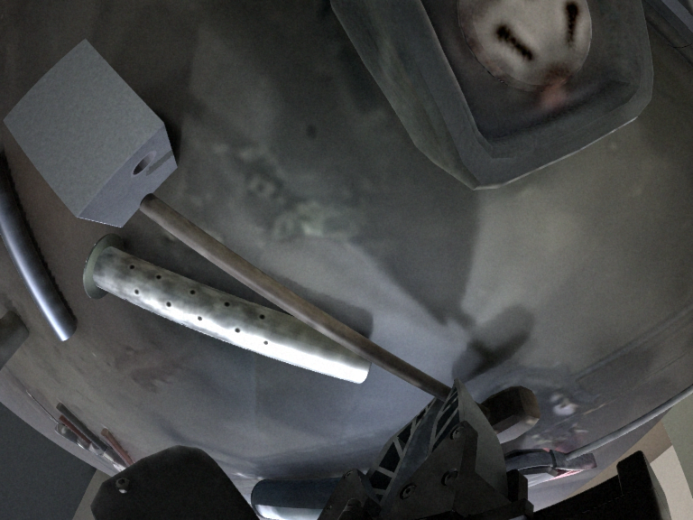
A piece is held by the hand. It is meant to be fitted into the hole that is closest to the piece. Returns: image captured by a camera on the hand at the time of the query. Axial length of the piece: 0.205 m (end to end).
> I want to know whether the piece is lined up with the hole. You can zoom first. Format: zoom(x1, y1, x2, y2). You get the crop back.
zoom(80, 130, 210, 260)
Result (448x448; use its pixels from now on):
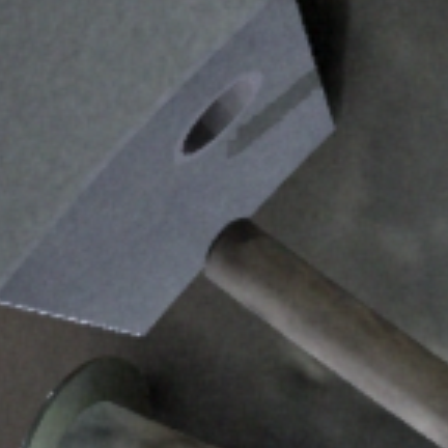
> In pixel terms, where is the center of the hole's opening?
[218, 117]
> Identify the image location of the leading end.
[221, 243]
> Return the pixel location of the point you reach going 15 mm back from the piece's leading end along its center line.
[335, 324]
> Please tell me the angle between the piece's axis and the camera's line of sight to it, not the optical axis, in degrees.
71
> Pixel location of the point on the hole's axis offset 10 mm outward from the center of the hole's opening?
[285, 187]
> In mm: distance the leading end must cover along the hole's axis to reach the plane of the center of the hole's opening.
7 mm
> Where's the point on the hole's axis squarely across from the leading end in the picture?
[267, 168]
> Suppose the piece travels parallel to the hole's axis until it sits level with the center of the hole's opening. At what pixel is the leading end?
[174, 194]
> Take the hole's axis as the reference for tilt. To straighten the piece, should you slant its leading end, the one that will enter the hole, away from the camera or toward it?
toward
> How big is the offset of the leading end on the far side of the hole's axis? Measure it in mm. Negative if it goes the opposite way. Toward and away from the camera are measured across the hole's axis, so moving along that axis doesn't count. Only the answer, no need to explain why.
8
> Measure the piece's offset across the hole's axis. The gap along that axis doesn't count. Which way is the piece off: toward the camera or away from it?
Away from the camera, 8 mm.
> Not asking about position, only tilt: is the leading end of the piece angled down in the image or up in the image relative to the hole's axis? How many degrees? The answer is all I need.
9 degrees down
